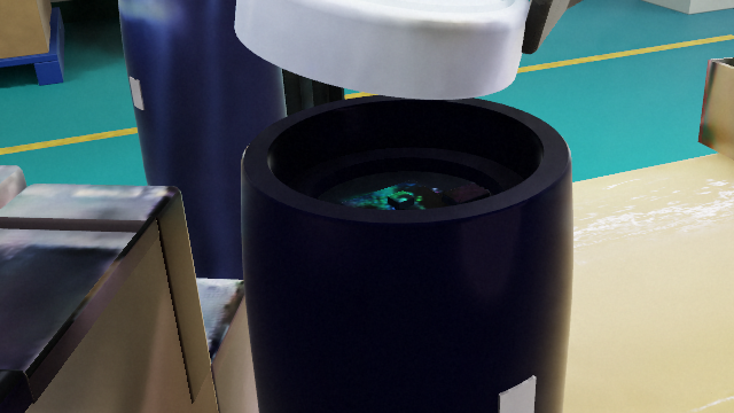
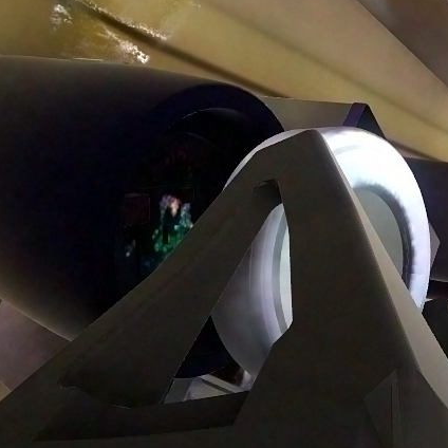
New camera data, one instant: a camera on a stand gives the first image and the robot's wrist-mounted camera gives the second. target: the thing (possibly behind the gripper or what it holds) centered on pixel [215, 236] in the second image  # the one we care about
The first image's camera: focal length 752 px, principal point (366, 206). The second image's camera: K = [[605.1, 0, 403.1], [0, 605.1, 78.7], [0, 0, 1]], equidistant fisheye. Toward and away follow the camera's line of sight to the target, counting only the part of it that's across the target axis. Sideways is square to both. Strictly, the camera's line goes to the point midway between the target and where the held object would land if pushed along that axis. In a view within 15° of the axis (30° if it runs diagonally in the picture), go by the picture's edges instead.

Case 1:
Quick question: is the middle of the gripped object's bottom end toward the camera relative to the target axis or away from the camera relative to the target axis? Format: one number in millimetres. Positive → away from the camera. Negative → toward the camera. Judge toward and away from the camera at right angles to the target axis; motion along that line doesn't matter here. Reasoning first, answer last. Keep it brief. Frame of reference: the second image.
The second image: leading end at (309, 260), target at (215, 236)
The first image: leading end at (377, 43), target at (404, 145)
Let g be the gap along the axis, d the offset away from the second image's camera, and s the offset downward in the second image
s ≈ -0.1 mm
In the second image it looks 22.0 mm out along the axis: 0.75 g + 0.66 d = 22.0
In the first image it looks -5.3 mm across the axis (right is positive): -0.97 d - 0.25 s = -5.3
Solving: g = 24.5 mm, d = 5.5 mm
So: +5.5
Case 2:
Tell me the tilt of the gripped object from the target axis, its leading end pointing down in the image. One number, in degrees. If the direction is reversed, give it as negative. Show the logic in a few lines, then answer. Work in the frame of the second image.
Leading end at (309, 260)
10 mm back along its center line: (343, 264)
If it were straight, that would be at (347, 268)
The difference has a component of 3.7 px up in the image
At about 4.52 px/mm, that's 3.7 / 4.52 = 0.8 mm
Its rear end leans asin(0.8 / 10) = 5° that way, so its leading end points down in the image
So: +5
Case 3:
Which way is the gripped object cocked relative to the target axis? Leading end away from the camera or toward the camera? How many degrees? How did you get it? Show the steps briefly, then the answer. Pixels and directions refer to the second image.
Leading end at (309, 260)
10 mm back along its center line: (343, 264)
If it were straight, that would be at (347, 268)
The difference has a component of 4.1 px toward the camera
At about 2.2 px/mm, that's 4.1 / 2.2 = 1.9 mm
Its rear end leans asin(1.9 / 10) = 11° that way, so its leading end points away from the camera
So: Away, 11°
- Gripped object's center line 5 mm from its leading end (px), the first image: (381, 20)
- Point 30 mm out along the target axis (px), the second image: (318, 262)
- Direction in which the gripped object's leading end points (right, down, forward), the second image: [-0.83, 0.10, 0.55]
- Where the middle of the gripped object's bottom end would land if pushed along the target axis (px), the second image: (229, 239)
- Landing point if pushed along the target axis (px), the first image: (381, 149)
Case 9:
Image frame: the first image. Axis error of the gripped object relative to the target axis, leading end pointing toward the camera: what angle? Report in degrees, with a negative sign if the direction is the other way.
-2
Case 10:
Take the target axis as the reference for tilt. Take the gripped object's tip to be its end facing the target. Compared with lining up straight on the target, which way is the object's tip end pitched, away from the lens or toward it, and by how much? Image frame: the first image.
Away from the lens, 2°
